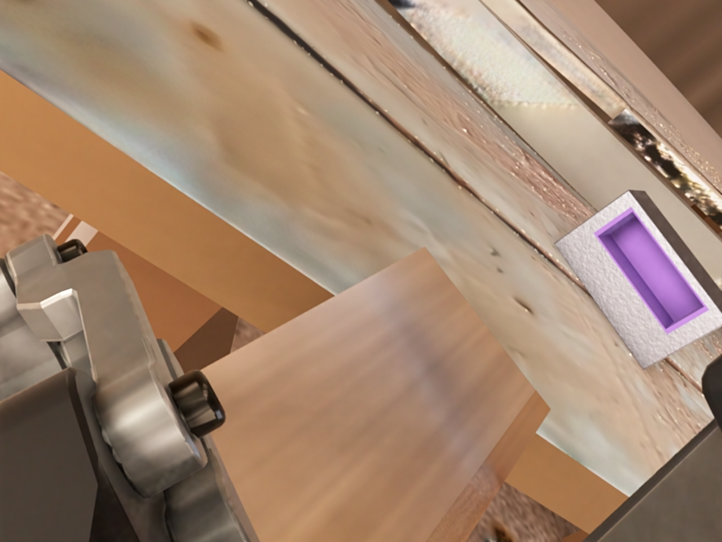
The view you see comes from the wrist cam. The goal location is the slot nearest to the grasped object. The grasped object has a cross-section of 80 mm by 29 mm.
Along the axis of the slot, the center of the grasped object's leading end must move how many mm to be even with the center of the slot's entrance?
Unclear when looking along the axis: about 257 to 311 mm. A side view would settle it.
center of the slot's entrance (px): [649, 270]
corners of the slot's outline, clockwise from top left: [597, 235], [632, 211], [704, 306], [665, 329]
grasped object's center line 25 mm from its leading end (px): [435, 367]
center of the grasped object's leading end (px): [461, 344]

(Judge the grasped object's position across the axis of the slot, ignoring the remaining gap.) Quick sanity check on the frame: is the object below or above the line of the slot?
Below

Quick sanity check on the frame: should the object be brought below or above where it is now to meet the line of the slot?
Above
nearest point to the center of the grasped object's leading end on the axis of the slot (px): [517, 326]

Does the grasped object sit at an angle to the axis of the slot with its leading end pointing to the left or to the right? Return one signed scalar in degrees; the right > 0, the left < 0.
-2

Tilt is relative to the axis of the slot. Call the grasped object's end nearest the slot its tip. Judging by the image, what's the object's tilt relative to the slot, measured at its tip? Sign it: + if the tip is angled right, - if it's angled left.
-2°
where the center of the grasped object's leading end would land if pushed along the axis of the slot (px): [613, 281]
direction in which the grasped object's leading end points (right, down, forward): [0.50, -0.27, 0.82]

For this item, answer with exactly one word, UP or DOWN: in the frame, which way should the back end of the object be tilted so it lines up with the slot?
UP

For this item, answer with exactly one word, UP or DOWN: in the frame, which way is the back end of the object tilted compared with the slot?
DOWN
